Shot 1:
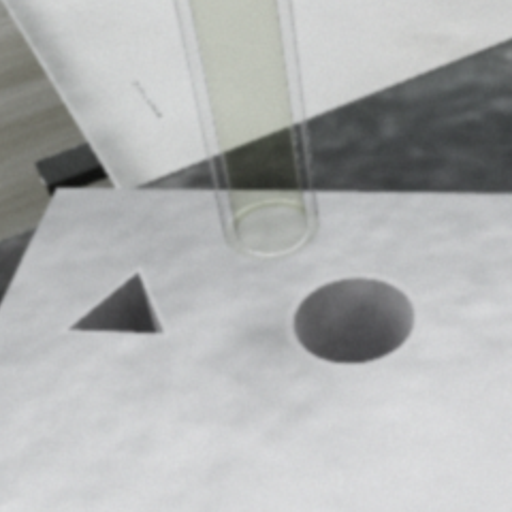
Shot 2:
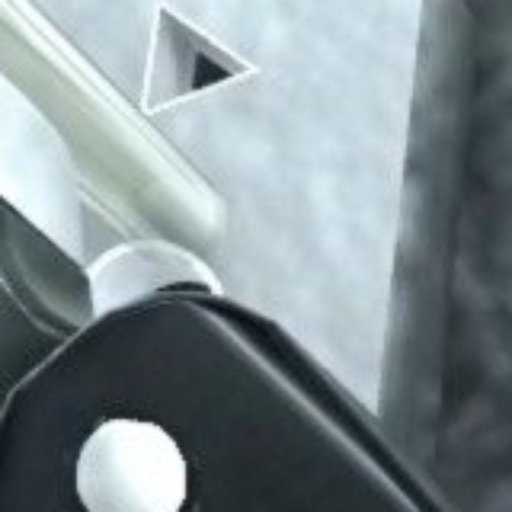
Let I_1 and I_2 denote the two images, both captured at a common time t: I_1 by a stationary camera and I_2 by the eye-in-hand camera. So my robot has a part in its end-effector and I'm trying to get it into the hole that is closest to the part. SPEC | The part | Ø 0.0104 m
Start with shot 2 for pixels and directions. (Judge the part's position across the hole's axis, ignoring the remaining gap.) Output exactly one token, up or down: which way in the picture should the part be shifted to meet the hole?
down

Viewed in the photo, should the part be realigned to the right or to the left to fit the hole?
Left

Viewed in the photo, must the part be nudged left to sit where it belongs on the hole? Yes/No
Yes
